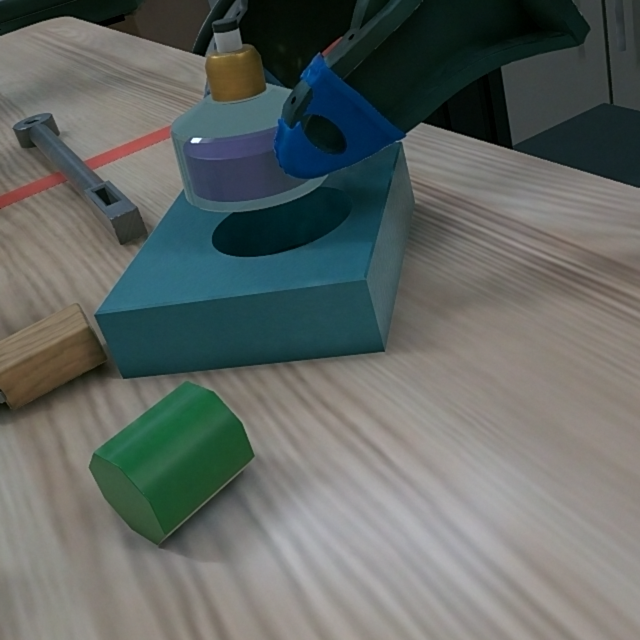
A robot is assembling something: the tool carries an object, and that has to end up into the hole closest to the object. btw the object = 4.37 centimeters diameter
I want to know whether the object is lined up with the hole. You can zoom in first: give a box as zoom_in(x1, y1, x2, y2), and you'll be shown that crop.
zoom_in(60, 0, 440, 380)
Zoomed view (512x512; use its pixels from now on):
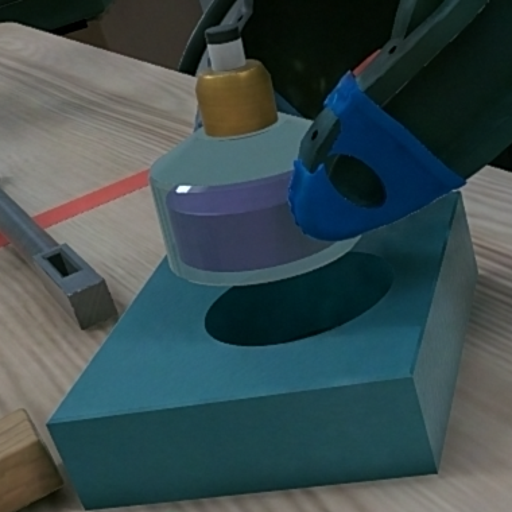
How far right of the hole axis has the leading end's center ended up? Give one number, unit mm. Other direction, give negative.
-4
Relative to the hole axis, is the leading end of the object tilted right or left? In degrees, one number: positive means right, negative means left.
-6
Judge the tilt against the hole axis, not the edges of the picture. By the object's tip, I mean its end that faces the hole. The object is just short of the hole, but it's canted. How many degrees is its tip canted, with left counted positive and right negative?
+6°
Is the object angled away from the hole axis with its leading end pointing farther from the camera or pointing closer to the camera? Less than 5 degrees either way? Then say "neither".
neither
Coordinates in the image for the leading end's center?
(266, 247)
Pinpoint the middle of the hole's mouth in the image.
(298, 296)
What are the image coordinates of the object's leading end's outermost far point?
(257, 218)
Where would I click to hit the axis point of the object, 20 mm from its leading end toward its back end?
(248, 160)
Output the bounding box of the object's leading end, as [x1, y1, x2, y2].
[170, 212, 362, 287]
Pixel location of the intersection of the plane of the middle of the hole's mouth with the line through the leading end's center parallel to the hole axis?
(283, 302)
